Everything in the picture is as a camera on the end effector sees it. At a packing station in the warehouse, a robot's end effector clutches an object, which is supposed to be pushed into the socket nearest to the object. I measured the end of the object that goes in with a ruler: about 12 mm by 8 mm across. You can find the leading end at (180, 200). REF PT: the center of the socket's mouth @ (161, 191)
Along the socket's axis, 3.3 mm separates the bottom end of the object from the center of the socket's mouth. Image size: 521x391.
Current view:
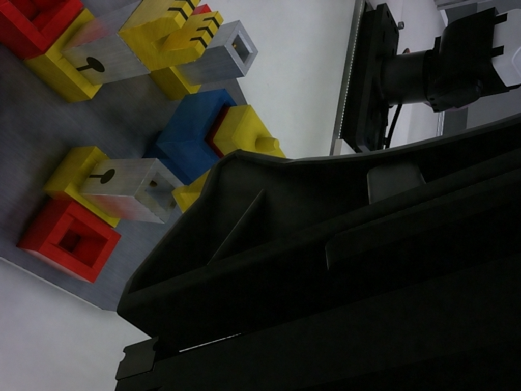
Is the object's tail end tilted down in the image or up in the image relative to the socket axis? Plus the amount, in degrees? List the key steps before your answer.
Leading end at (180, 200)
10 mm back along its center line: (193, 201)
If it were straight, that would be at (195, 201)
The difference has a component of 0.4 px up in the image
At about 2.25 px/mm, that's 0.4 / 2.25 = 0.2 mm
Its tail end leans asin(0.2 / 10) = 1° that way, so its leading end points down in the image
So: 1° up
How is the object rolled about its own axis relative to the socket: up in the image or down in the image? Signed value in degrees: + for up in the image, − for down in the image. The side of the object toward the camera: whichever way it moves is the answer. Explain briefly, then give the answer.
Across its leading end, its midline runs from (174, 189) to (185, 211)
Matched to the socket, that would run from (171, 193) to (188, 207)
So it's rolled about 21° up in the image
So: 21
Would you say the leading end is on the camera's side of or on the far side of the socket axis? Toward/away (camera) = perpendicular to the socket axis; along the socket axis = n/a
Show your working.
Leading end at (180, 200), socket at (161, 191)
Gap along the axis ≈ 3.3 mm
Pushed straight in, it lands at (175, 200)
Its miss has a component of 14.0 px away from the camera
Scale that way ≈ 1.7 px/mm
Offset = 14.0 / 1.7 = 8.2 mm
So: far side
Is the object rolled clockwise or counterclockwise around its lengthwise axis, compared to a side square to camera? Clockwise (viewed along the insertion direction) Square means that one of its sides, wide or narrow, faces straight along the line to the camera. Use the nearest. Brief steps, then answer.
Across its leading end, its midline runs from (174, 189) to (185, 211)
Square to the camera, that would run from (180, 187) to (179, 213)
So it's rolled about 36° counterclockwise
So: counterclockwise
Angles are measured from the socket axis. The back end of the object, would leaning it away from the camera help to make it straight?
Yes
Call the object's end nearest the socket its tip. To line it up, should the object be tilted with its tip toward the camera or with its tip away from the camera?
Tilt it 7° with its tip toward the camera.
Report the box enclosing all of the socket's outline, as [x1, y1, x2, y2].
[145, 172, 176, 209]
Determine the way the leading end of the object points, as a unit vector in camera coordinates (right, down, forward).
[-0.73, -0.01, 0.68]
